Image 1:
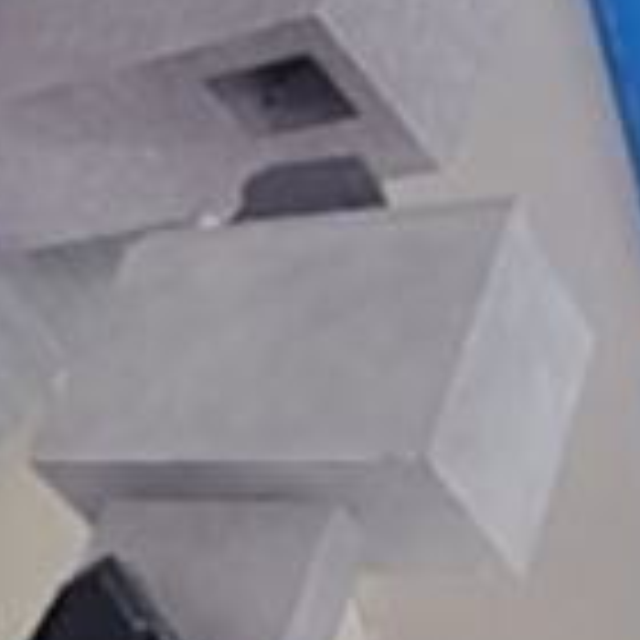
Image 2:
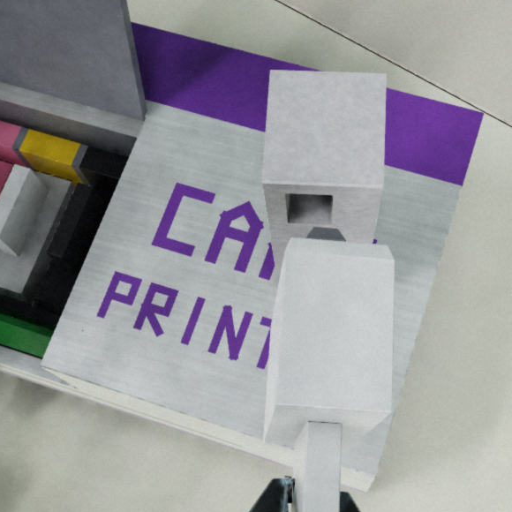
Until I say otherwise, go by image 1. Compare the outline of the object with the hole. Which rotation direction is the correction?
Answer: Counterclockwise
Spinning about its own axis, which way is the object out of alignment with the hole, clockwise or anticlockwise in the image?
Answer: It's out clockwise.
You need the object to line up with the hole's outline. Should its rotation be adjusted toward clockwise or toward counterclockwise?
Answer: It should be adjusted toward counterclockwise.
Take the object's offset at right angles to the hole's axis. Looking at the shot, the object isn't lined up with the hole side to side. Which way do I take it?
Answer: Left
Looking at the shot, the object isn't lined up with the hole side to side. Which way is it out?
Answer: Right
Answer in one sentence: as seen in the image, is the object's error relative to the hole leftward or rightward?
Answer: Its error is rightward.
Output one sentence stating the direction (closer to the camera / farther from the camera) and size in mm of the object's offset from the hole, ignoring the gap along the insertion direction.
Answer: The object is 5 mm closer to the camera.
